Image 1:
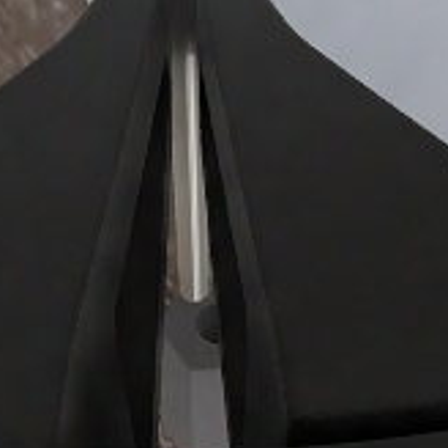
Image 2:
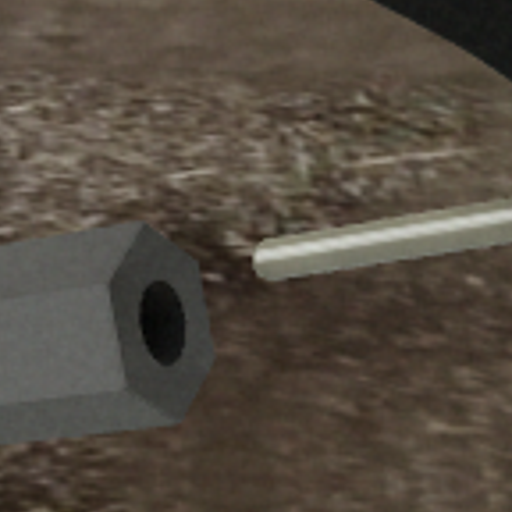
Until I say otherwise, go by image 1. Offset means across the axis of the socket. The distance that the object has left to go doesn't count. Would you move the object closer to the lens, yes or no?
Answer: No

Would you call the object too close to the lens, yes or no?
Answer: Yes

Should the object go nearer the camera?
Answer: No

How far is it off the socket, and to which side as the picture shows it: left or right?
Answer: 5.0 mm to the left

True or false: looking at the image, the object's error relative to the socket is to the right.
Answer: False

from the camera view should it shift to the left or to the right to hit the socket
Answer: to the right
